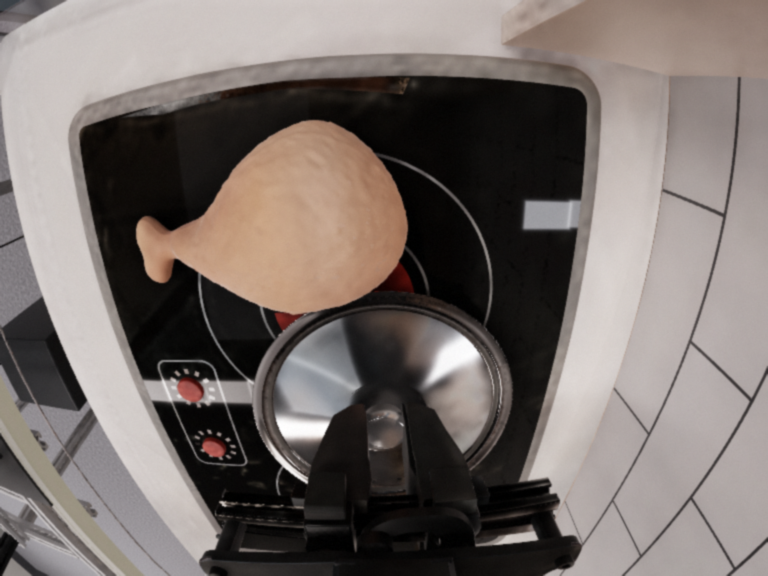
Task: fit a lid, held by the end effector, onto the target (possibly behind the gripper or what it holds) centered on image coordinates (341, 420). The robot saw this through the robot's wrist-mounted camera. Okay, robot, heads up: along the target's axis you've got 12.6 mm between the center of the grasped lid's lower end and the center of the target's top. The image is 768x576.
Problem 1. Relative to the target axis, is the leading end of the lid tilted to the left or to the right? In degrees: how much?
1° left
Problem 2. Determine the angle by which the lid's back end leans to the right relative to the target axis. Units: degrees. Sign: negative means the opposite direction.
1
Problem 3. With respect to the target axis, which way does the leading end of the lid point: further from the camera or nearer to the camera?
Further
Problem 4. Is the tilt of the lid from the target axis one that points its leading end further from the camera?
Yes
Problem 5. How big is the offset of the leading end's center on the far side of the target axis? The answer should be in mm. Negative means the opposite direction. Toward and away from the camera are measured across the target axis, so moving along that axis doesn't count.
-17.5
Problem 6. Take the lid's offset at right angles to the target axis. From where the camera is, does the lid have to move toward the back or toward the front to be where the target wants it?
back
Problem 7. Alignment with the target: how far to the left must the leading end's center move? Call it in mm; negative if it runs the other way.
17.1
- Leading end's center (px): x=384, y=411
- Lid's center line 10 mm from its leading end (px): x=385, y=427
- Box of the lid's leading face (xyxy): [270, 305, 494, 486]
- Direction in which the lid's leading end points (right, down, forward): [-0.05, -0.32, 0.94]
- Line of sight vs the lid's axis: 37°
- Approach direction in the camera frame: [-0.04, -0.42, 0.91]
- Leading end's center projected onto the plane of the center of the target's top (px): x=383, y=390
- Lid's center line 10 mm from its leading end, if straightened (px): x=385, y=430
